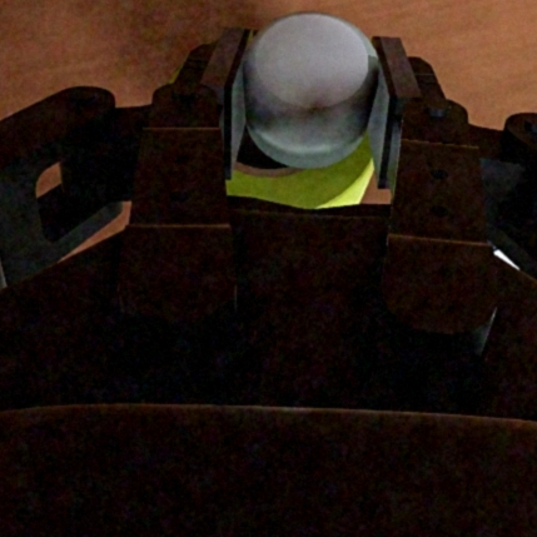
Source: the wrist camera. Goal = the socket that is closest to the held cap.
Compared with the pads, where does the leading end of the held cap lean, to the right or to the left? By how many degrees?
0 degrees
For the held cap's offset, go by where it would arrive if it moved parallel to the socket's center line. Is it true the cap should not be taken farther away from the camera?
No
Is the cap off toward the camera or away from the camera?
toward the camera
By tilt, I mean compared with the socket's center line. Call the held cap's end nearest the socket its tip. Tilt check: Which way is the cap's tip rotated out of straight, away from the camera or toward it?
The tip is rotated 2° away from the camera.
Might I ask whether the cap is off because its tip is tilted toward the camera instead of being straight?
No
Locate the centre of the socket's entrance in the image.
(269,114)
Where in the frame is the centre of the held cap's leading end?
(306,112)
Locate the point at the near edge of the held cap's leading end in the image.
(304,168)
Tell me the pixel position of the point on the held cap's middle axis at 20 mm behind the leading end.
(311,68)
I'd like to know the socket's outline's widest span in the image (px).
123 px
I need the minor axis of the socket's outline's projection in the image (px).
104 px
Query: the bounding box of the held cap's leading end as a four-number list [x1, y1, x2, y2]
[244, 62, 368, 168]
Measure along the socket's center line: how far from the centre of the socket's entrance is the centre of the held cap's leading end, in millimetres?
3.7 mm
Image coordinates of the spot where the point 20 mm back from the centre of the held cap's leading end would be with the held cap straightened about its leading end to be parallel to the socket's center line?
(312,66)
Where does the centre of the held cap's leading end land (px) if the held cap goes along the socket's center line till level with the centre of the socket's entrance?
(306,120)
